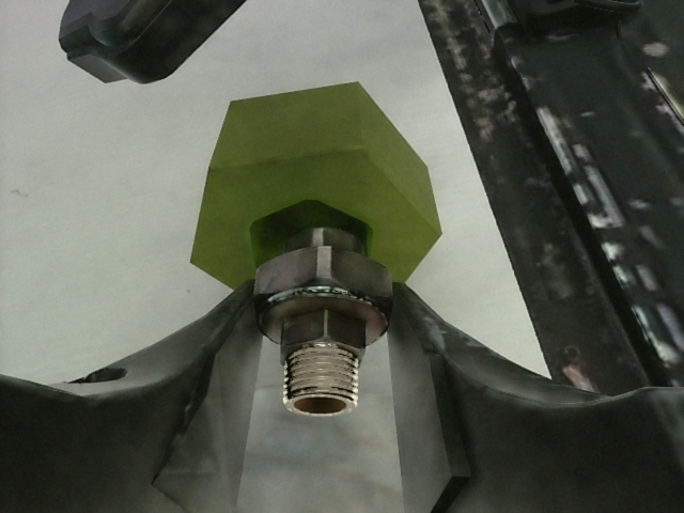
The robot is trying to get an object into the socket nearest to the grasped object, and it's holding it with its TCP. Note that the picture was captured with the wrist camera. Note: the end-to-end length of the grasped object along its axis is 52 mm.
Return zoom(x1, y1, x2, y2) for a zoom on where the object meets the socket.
zoom(140, 90, 500, 450)
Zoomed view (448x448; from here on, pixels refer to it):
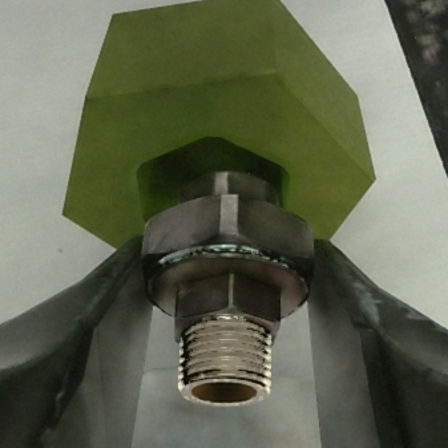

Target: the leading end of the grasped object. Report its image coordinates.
(230, 199)

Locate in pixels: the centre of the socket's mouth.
(213, 199)

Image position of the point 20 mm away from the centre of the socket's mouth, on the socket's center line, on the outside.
(210, 256)

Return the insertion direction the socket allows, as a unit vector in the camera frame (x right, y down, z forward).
[0.00, -0.73, 0.68]

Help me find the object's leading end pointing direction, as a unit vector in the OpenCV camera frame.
[0.00, -0.80, 0.60]

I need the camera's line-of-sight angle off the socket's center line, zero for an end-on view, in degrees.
46.5°

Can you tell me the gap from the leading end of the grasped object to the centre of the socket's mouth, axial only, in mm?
5.0 mm

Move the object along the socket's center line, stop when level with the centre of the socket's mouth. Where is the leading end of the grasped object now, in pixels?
(230, 186)

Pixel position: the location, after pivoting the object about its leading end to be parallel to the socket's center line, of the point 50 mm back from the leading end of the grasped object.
(225, 376)

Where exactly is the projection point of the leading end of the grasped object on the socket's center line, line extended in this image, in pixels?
(212, 212)

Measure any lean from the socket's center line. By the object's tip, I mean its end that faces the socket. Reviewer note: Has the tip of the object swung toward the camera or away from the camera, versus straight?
The tip has swung 6.2° toward the camera.

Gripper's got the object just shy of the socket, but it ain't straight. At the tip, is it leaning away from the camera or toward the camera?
Toward

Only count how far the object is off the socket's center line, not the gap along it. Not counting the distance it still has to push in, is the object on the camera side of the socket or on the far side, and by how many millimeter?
On the camera side, 5.3 mm.

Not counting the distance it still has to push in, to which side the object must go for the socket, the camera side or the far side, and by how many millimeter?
To the far side, 5.3 mm.

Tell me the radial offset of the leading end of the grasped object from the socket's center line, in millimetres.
7.0 mm
